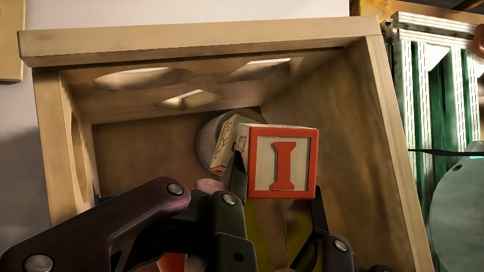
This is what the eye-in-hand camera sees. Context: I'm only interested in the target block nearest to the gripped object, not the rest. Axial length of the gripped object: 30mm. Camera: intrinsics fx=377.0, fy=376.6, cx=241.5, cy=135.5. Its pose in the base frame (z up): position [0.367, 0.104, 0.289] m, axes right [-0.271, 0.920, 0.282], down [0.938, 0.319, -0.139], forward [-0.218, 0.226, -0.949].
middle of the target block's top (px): (254, 147)
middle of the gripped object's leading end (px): (265, 154)
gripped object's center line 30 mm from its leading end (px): (283, 164)
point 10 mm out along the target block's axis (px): (260, 145)
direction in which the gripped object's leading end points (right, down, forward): [-0.18, -0.08, 0.98]
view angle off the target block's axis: 19°
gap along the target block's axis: 17.9 mm
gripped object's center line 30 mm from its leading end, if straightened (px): (290, 148)
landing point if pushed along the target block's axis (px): (254, 157)

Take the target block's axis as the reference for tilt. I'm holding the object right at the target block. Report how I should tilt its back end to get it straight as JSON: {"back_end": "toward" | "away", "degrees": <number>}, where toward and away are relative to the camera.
{"back_end": "away", "degrees": 9}

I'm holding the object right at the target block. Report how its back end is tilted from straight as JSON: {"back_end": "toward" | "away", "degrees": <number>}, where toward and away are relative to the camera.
{"back_end": "toward", "degrees": 9}

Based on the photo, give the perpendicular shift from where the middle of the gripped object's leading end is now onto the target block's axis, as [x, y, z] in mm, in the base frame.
[-5.4, -1.4, 0.0]

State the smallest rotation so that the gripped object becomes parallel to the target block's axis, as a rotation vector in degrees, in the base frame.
[-2, -14, 0]

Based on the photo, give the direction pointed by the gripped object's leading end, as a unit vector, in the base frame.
[-0.24, 0.03, -0.97]

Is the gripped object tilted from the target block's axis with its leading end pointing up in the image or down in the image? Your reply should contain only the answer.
up

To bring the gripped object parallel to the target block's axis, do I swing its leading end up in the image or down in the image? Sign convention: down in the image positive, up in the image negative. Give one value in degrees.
10

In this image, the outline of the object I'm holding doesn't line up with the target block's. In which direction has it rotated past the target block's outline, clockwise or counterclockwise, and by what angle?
Counterclockwise, 16°.

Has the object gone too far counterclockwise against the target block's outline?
Yes

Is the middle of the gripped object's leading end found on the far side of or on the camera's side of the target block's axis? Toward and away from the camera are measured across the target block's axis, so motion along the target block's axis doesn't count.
camera's side

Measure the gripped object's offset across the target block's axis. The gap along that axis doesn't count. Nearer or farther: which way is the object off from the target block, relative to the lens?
Nearer

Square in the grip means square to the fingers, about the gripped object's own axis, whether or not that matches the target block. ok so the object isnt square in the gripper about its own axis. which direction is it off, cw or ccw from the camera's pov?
ccw

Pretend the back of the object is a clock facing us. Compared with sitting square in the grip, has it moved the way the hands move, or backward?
It has moved backward, 21°.
